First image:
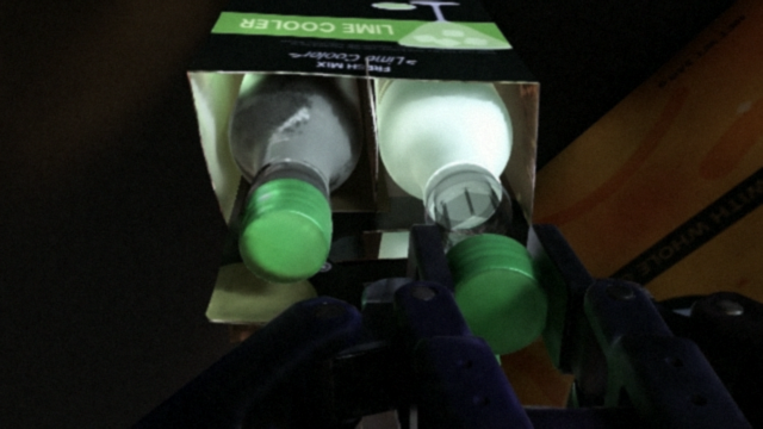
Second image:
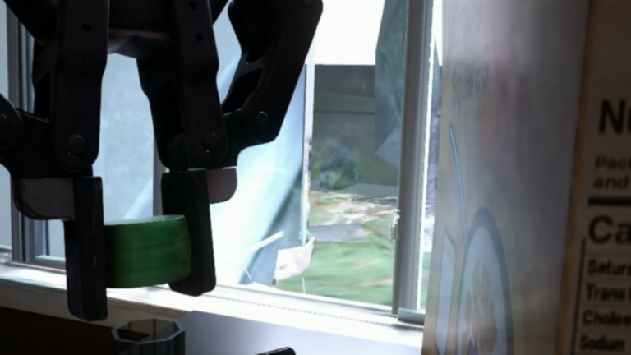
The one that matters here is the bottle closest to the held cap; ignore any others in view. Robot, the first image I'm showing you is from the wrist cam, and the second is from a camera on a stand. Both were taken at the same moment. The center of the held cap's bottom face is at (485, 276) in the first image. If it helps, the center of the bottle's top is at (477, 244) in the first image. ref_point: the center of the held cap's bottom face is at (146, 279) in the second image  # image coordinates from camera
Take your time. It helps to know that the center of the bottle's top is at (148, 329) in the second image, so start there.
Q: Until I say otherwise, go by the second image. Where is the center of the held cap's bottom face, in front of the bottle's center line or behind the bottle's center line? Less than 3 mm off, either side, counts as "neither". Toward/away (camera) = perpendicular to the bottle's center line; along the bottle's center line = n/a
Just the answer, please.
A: neither
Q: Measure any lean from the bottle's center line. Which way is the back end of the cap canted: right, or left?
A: It's canted left.
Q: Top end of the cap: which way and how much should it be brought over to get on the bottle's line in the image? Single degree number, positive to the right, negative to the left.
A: 5°
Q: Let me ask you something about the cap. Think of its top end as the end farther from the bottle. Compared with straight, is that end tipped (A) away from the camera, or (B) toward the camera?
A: A
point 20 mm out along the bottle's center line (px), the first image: (491, 288)
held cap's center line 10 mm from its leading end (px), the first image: (491, 296)
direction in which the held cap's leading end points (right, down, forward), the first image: [0.00, -0.40, 0.92]
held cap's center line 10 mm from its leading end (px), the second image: (143, 245)
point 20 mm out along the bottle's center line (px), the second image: (148, 262)
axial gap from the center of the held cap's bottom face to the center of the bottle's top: 15.0 mm
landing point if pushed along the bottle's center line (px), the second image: (146, 329)
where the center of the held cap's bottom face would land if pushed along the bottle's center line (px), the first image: (476, 244)
